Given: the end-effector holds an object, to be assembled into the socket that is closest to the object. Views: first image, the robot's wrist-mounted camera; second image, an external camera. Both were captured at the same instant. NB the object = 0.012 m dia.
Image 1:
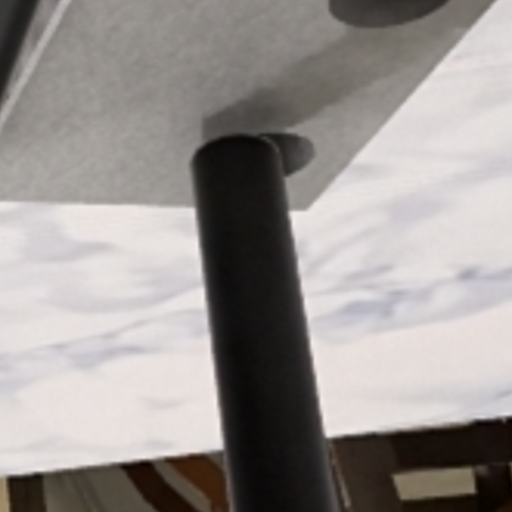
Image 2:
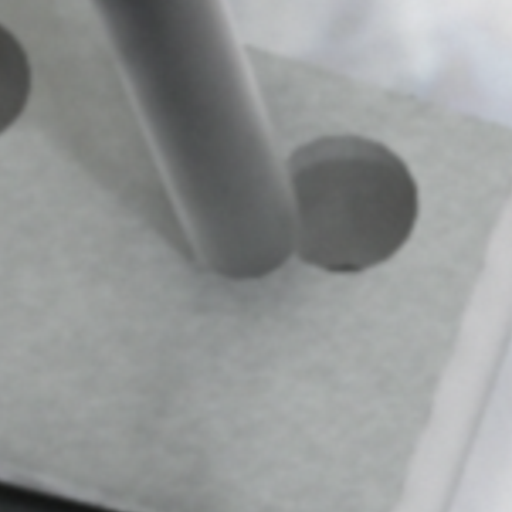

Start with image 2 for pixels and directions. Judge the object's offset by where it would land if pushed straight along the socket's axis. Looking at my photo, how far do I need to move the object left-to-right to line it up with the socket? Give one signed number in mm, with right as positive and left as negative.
+10.2 mm
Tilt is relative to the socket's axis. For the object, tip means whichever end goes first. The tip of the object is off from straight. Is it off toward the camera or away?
away
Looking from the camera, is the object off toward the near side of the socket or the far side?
Near side
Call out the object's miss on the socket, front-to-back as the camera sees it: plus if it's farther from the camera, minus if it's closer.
-4.6 mm
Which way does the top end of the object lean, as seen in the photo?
Left
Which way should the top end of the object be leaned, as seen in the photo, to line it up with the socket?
Right
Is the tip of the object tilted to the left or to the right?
The tip is tilted to the right.
